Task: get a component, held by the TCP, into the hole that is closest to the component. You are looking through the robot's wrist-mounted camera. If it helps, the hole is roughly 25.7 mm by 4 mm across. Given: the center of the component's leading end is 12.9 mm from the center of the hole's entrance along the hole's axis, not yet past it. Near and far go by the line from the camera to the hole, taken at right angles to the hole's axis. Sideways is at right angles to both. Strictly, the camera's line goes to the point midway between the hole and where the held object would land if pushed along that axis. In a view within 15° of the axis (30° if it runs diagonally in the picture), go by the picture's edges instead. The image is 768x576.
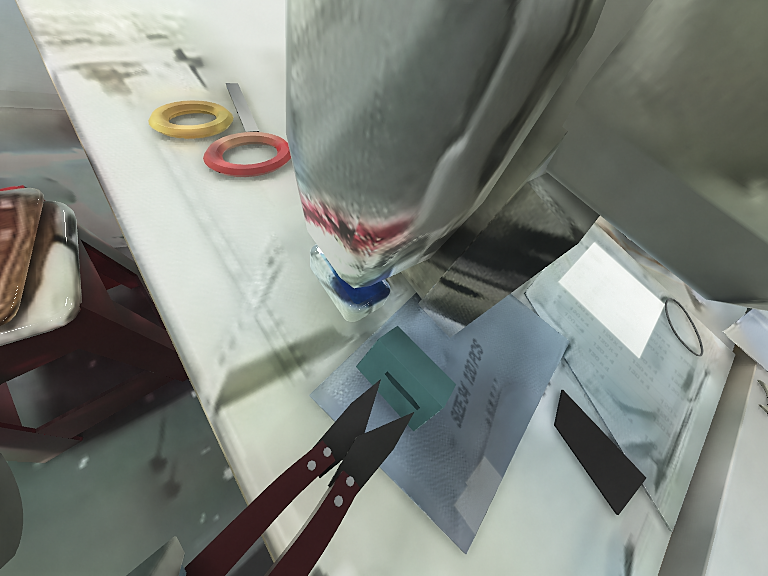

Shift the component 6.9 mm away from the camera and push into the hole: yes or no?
No. Tilt the component's tail end 5° toward the camera, pivoting on its leading end. Twist it 5° clockwise, as seen from its tail end. Then make that move, and guide it straight in.
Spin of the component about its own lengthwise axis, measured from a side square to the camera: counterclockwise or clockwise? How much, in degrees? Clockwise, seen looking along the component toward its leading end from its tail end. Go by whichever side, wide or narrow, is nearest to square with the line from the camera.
0°
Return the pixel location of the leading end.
(396, 395)
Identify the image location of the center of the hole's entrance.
(402, 390)
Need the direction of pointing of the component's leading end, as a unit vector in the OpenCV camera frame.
[0.54, -0.27, 0.80]
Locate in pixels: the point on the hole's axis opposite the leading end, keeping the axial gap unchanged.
(390, 403)
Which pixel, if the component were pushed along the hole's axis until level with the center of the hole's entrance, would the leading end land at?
(407, 382)
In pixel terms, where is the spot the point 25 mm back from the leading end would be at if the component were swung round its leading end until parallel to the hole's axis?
(369, 428)
